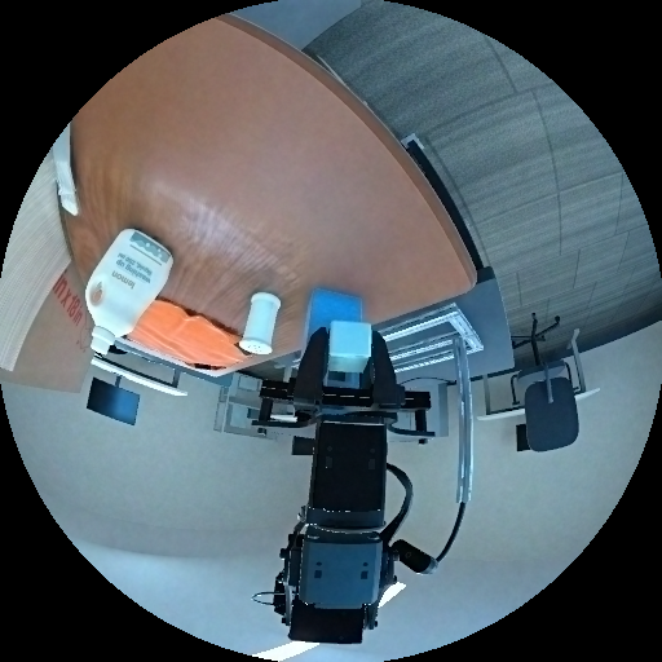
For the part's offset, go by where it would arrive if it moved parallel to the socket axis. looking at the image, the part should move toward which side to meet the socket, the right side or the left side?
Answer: the left side

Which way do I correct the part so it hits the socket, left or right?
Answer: left

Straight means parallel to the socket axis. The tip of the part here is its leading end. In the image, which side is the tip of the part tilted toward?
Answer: Right

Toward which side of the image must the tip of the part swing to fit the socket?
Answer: Left

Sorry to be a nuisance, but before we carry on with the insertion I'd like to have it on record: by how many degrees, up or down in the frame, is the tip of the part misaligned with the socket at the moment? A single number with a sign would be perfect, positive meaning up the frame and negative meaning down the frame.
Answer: -6.5°

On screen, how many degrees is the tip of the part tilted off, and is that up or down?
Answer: 6.5°, down

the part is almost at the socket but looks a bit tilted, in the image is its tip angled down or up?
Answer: its tip is angled down.
